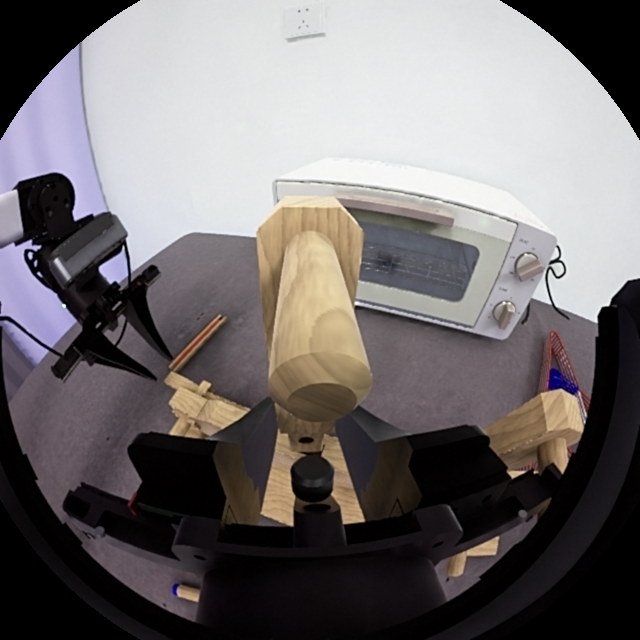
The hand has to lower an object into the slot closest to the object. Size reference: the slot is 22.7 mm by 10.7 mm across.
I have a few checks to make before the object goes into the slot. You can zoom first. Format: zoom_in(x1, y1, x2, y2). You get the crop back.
zoom_in(250, 360, 370, 480)
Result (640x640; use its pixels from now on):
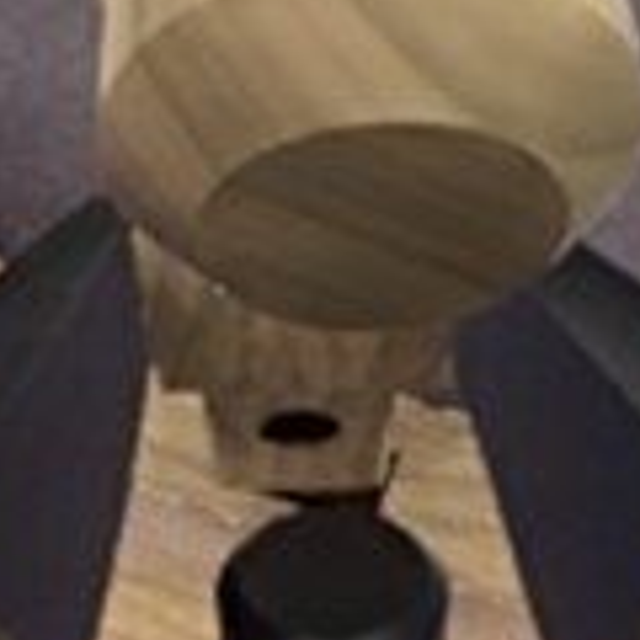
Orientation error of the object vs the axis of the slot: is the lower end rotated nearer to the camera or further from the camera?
Nearer
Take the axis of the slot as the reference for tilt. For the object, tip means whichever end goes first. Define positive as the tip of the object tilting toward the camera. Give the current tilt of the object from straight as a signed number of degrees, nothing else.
7
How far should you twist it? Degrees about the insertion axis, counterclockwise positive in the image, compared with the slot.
-22
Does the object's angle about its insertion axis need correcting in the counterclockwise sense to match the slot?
No.
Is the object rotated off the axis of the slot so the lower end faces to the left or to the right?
Left
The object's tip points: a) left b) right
a
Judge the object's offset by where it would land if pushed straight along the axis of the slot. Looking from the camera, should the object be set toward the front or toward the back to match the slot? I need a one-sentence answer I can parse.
It should be set toward the back.
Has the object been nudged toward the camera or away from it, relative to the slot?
Toward it
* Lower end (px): x=298, y=458
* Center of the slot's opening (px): x=304, y=465
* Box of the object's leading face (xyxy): [213, 422, 385, 493]
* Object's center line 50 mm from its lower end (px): x=299, y=252
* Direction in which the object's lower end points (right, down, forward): [-0.05, 0.80, 0.60]
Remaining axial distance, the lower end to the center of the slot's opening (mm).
Can't tell exactly at this size: about 10 to 30 mm. A closer look would help.
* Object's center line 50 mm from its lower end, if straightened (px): x=268, y=307
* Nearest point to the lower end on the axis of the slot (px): x=299, y=438
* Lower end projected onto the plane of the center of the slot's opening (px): x=303, y=484
